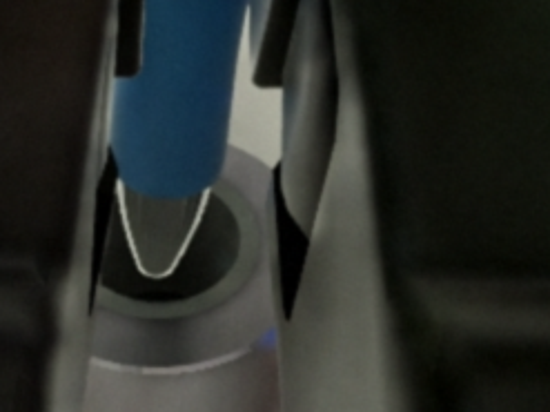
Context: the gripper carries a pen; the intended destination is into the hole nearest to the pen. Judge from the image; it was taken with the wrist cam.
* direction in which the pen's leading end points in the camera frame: [-0.11, 0.83, 0.55]
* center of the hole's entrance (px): (159, 236)
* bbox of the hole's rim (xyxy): [76, 177, 240, 302]
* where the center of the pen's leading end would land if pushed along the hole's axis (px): (155, 265)
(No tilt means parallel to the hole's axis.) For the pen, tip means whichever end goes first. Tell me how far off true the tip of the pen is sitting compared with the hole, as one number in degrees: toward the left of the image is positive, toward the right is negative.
3.2°
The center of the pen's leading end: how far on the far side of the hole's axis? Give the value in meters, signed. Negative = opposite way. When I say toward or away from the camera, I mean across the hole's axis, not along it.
-0.0040
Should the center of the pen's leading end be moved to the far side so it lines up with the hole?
yes
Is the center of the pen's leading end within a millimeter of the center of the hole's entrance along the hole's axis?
yes
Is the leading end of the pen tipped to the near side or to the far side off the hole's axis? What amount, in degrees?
1.8° to the far side
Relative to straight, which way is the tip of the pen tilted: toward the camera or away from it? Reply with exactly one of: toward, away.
away
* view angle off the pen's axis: 40.0°
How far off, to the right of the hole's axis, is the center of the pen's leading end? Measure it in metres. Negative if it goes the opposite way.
-0.0003
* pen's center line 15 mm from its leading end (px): (166, 159)
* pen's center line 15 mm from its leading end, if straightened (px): (158, 155)
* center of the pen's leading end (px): (155, 263)
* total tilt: 3.6°
